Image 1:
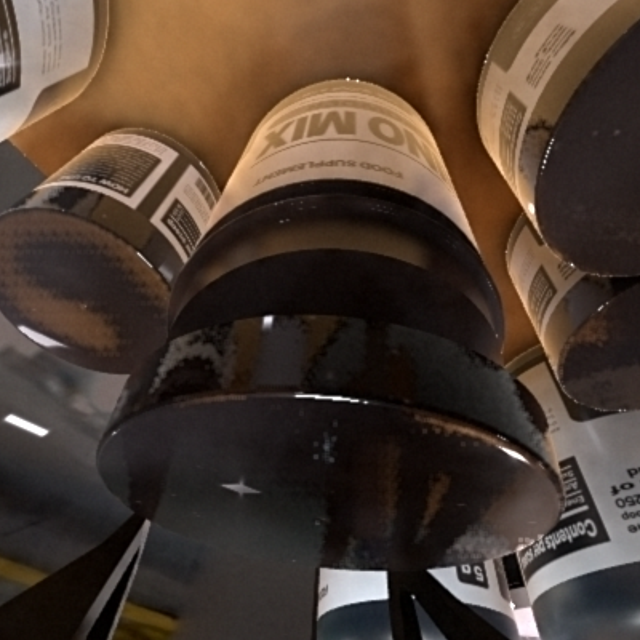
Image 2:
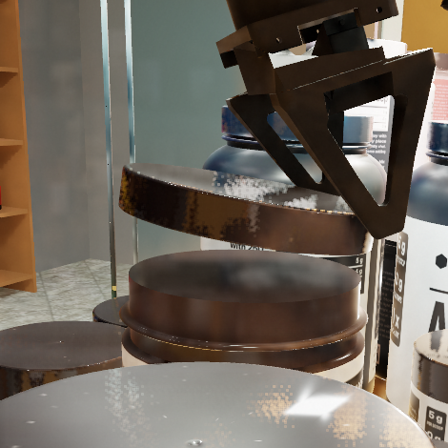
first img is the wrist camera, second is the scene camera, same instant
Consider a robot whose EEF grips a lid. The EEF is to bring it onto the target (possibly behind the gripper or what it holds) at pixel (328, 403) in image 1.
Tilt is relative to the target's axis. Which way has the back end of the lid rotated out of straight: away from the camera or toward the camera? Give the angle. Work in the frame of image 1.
Away from the camera, 8°
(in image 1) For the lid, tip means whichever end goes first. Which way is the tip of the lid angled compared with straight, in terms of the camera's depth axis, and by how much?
Toward the camera, 8°
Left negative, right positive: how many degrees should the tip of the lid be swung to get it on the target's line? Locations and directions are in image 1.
-2°
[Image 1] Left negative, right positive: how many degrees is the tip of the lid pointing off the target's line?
2°
